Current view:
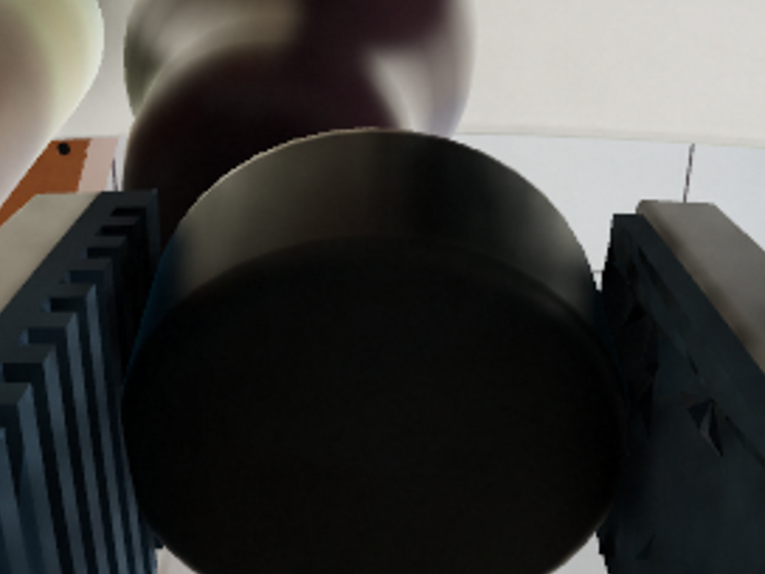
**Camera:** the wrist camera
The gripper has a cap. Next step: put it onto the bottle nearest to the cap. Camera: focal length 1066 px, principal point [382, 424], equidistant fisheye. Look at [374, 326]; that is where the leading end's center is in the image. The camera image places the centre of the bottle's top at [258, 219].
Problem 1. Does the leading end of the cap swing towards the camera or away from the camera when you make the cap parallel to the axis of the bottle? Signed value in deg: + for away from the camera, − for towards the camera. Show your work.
If it were straight, the cap would be seen about 30° from end-on
It's seen about 36° from end-on
Its tail end leans 36 - 30 = 6° away from the camera, so its leading end points towards the camera
Answer: +6
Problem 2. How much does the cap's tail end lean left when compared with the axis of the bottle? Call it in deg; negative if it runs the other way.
-1
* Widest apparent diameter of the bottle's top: 247 px
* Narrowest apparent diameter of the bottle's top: 222 px
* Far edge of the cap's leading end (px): [348, 485]
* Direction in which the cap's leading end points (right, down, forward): [0.00, -0.66, 0.75]
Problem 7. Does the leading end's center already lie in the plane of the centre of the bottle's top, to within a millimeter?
No
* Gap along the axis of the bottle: 17.9 mm
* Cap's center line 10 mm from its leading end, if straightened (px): [374, 406]
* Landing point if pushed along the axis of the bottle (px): [374, 222]
